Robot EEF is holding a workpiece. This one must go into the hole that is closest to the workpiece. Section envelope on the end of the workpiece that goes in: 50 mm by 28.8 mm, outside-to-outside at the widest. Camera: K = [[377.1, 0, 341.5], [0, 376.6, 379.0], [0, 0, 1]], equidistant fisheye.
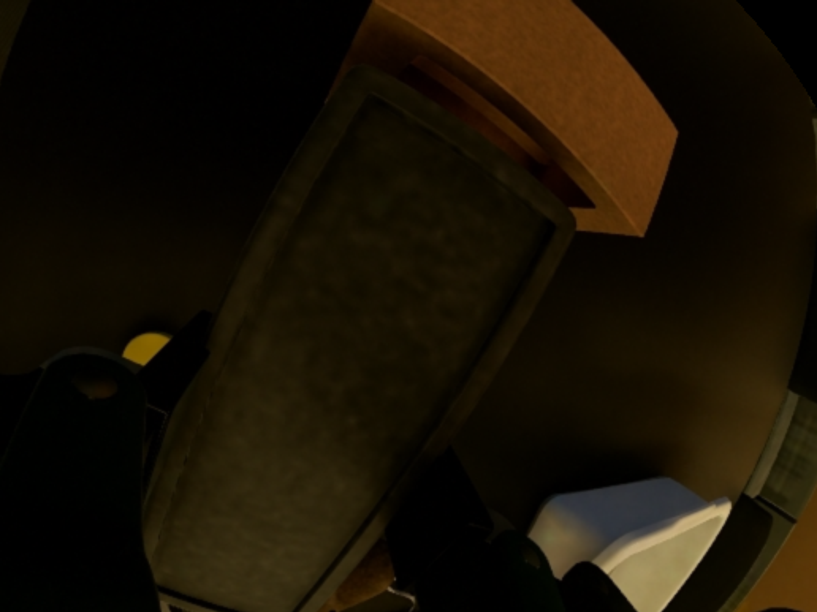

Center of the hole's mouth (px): (485, 144)
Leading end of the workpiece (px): (452, 151)
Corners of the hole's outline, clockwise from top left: (417, 51), (598, 208), (523, 208), (374, 100)
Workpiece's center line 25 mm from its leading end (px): (394, 255)
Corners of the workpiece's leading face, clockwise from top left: (356, 54), (581, 218), (505, 220), (334, 111)
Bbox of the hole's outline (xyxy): [374, 51, 598, 208]
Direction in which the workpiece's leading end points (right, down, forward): [0.47, -0.85, -0.24]
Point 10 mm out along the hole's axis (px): (467, 176)
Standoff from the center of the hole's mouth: 10.6 mm
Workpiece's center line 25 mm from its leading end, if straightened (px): (392, 255)
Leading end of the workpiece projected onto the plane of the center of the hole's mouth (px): (473, 114)

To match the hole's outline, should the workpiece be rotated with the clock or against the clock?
with

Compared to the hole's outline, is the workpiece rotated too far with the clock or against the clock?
against

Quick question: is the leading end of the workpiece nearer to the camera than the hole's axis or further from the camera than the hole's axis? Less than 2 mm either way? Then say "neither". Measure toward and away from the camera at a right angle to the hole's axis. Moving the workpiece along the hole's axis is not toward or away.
Nearer

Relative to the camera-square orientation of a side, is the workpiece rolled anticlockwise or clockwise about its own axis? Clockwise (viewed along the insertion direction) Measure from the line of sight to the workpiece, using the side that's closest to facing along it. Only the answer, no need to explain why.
Clockwise

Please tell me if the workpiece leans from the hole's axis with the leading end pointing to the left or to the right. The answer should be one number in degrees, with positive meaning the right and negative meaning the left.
-1

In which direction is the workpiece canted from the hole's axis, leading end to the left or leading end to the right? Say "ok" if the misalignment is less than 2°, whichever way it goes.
ok
